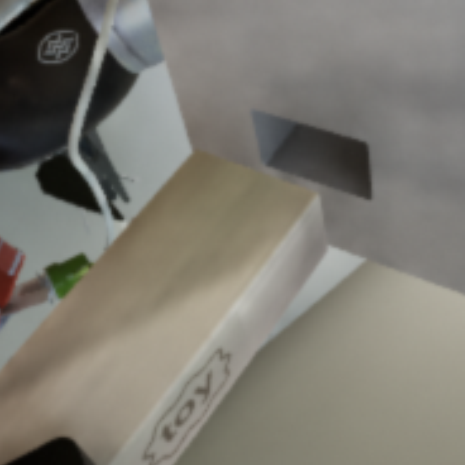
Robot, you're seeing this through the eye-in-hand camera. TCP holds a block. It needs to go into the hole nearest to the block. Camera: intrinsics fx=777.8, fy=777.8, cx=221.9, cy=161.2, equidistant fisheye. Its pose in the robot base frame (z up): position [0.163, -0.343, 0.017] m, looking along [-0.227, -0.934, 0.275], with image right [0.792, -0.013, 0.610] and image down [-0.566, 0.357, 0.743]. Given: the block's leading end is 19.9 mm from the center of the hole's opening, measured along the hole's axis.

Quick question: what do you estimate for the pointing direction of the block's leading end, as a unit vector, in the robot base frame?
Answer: [0.71, -0.71, -0.01]

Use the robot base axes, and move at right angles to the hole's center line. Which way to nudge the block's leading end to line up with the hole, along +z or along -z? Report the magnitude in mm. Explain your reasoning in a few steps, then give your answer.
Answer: Move right ≈ 2.2 mm, along [0.30, 0.28, 0.91]
Move farther from the camera ≈ 9.1 mm, along [-0.66, -0.63, 0.41]
z: 2.2 × 0.91 + 9.1 × 0.41 = 5.7 mm
Final answer: +z, 5.7 mm

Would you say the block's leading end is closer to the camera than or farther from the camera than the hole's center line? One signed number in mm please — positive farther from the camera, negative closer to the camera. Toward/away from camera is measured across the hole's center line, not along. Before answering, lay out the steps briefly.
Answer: Leading end at (262, 198), hole at (311, 154)
Gap along the axis ≈ 19.9 mm
Pushed straight in, it lands at (320, 124)
Its miss has a component of 29.5 px closer to the camera
Scale that way ≈ 3.25 px/mm
Offset = 29.5 / 3.25 = 9.1 mm
Final answer: -9.1

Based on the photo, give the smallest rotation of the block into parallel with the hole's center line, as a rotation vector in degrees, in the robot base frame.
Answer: [0, 0, -2]

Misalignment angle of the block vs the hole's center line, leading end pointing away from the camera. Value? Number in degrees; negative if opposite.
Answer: -2
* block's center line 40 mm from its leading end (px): (113, 384)
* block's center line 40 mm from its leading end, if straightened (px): (115, 383)
